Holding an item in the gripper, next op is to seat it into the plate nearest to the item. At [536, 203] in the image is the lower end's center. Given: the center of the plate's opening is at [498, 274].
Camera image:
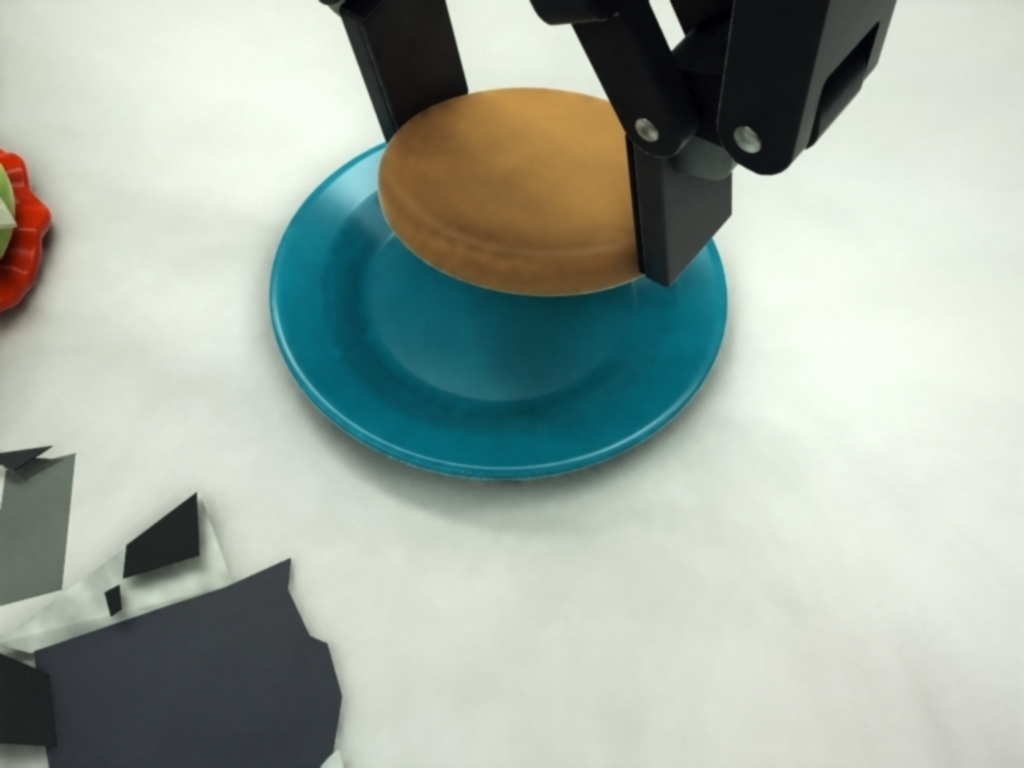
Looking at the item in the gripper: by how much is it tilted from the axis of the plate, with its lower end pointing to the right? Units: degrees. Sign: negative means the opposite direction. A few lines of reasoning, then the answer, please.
Lower end at [536, 203]
10 mm back along its center line: [539, 162]
If it were straight, that would be at [538, 168]
The difference has a component of 0.6 px to the right
At about 4.91 px/mm, that's 0.6 / 4.91 = 0.1 mm
Its top leans asin(0.1 / 10) = 1° that way, so its lower end points to the left
Final answer: -1
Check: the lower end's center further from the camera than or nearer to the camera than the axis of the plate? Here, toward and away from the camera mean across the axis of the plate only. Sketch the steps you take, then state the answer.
Lower end at [536, 203], plate at [498, 274]
Gap along the axis ≈ 16.9 mm
Pushed straight in, it lands at [532, 256]
Its miss has a component of 20.5 px further from the camera
Scale that way ≈ 3.46 px/mm
Offset = 20.5 / 3.46 = 5.9 mm
Final answer: Further
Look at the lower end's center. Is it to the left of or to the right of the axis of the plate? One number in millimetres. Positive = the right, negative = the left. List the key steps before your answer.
Lower end at [536, 203], plate at [498, 274]
Gap along the axis ≈ 16.9 mm
Pushed straight in, it lands at [532, 256]
Its miss has a component of 33.0 px to the right
Scale that way ≈ 4.51 px/mm
Offset = 33.0 / 4.51 = 7.3 mm
Final answer: 7.3
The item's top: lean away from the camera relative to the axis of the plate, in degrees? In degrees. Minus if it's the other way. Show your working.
If it were straight, the item would be seen about 44° from end-on
It's seen about 55° from end-on
Its top leans 55 - 44 = 11° further from the camera, so its lower end points nearer to the camera
Final answer: 11
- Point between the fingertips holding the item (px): [549, 193]
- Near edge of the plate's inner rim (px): [487, 453]
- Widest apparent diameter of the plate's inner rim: 413 px
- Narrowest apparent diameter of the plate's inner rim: 320 px
